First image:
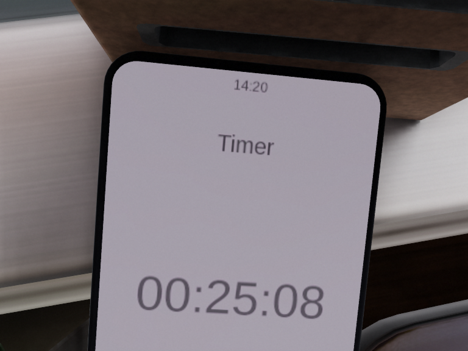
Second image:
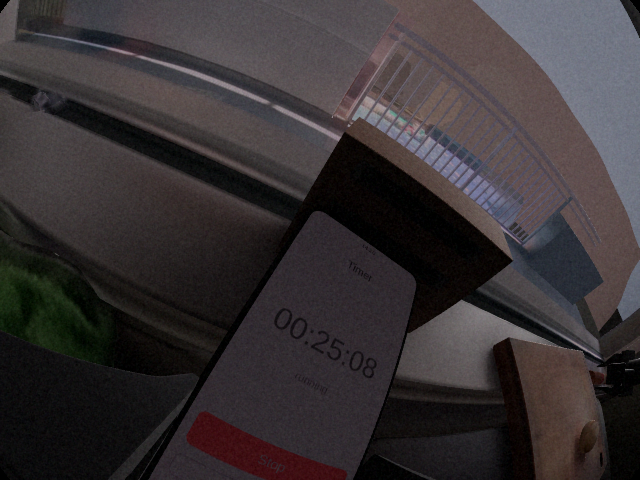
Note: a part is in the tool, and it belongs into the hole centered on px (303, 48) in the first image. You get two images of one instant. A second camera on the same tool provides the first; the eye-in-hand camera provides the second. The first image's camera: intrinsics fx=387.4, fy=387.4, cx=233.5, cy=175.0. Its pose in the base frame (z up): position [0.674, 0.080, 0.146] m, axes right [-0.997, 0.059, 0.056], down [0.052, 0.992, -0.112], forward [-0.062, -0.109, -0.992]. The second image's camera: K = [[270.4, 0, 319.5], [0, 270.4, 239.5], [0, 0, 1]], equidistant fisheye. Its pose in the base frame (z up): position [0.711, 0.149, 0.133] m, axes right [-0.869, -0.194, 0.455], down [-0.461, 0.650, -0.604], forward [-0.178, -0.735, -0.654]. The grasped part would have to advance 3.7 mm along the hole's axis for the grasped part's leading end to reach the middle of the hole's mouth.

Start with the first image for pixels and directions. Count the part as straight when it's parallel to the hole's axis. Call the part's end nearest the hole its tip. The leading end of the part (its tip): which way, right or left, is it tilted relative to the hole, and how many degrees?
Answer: Right, 1.7°
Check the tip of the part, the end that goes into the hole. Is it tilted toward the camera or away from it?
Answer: Toward the camera
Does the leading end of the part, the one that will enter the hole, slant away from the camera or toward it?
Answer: toward
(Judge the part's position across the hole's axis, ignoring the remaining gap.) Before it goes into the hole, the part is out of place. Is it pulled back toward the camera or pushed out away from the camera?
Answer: Pushed out
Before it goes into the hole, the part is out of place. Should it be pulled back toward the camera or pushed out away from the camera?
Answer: Pulled back
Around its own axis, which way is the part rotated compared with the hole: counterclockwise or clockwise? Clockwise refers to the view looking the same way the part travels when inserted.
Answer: Clockwise
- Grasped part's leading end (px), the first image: (250, 64)
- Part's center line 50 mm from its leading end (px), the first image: (234, 251)
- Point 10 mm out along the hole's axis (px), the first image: (301, 86)
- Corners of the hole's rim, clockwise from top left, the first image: (152, 25), (459, 52), (435, 69), (159, 45)
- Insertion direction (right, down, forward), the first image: [0.07, -0.99, 0.12]
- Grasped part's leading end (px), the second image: (366, 244)
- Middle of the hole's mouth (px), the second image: (391, 248)
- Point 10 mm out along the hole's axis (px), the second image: (389, 260)
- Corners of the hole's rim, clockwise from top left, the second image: (339, 204), (446, 277), (433, 286), (329, 218)
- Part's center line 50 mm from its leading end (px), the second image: (333, 325)
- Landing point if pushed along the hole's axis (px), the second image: (368, 240)
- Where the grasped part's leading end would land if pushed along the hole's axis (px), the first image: (251, 51)
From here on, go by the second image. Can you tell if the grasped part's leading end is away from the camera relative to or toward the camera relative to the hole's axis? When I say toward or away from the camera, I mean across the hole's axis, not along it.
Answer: Toward
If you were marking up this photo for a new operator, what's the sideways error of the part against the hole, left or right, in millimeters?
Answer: Left, 13.3 mm
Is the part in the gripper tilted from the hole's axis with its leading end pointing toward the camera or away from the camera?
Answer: Toward
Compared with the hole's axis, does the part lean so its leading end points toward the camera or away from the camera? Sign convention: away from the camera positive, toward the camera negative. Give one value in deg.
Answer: -9.5
